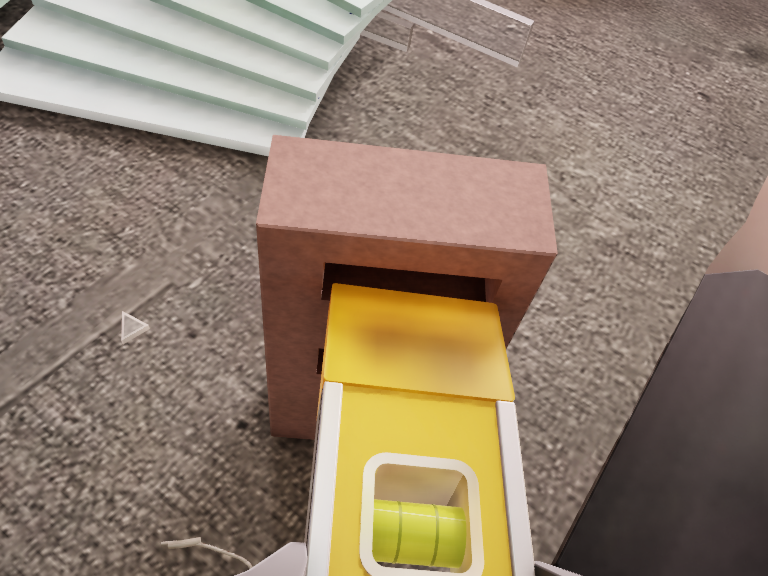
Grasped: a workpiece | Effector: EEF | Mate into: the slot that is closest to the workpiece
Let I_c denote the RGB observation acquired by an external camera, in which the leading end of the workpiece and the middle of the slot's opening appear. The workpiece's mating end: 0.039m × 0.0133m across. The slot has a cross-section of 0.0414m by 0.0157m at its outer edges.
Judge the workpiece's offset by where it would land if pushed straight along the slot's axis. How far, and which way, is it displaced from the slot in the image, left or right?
1 mm right

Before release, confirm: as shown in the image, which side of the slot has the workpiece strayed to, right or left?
Right

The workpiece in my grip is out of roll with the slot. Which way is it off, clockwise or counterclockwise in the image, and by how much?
Clockwise, by 2.5°.

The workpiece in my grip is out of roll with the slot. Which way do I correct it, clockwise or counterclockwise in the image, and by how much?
Counterclockwise, by 2.5°.

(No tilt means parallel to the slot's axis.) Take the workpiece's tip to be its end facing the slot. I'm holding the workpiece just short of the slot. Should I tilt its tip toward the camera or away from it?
Toward the camera.

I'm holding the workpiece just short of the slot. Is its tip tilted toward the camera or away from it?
Away from the camera.

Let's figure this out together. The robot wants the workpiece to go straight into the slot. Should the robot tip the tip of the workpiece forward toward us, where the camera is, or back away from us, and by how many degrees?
Forward toward us, 7.7 degrees.

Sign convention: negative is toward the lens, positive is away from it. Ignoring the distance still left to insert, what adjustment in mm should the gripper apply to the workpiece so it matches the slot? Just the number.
-1

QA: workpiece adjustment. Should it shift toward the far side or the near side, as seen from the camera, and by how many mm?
Near side, 1 mm
